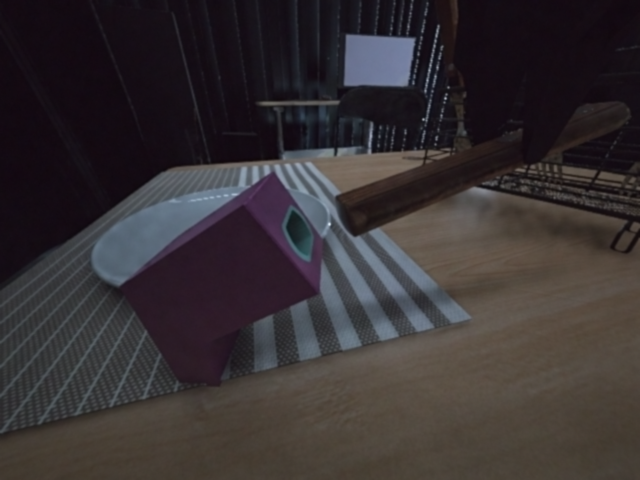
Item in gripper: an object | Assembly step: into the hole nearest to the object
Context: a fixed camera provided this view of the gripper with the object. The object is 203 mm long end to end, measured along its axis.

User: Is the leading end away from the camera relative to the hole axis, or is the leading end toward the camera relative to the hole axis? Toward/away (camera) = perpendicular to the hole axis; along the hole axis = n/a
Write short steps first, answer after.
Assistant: Leading end at [339, 217], hole at [299, 231]
Gap along the axis ≈ 14.7 mm
Pushed straight in, it lands at [304, 236]
Its miss has a component of 1.9 px away from the camera
Scale that way ≈ 0.98 px/mm
Offset = 1.9 / 0.98 = 1.9 mm
=> away

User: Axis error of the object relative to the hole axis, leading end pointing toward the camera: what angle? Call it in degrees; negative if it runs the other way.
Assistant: 18

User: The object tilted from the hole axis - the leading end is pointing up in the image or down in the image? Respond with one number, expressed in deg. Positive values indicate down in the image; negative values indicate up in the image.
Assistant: -8

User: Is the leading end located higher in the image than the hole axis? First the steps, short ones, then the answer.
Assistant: Leading end at [339, 217], hole at [299, 231]
Gap along the axis ≈ 14.7 mm
Pushed straight in, it lands at [304, 236]
Its miss has a component of 6.4 px down in the image
Scale that way ≈ 2.75 px/mm
Offset = 6.4 / 2.75 = 2.3 mm
=> no

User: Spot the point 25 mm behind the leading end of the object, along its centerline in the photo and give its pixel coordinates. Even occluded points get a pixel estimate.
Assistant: [406, 192]

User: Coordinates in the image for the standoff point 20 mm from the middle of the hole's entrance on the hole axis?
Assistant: [348, 204]

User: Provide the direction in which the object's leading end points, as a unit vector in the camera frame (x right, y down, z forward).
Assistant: [-0.94, 0.35, -0.01]

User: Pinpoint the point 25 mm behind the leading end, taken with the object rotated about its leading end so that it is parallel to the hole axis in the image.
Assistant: [408, 180]

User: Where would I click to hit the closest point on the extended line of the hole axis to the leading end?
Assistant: [335, 212]
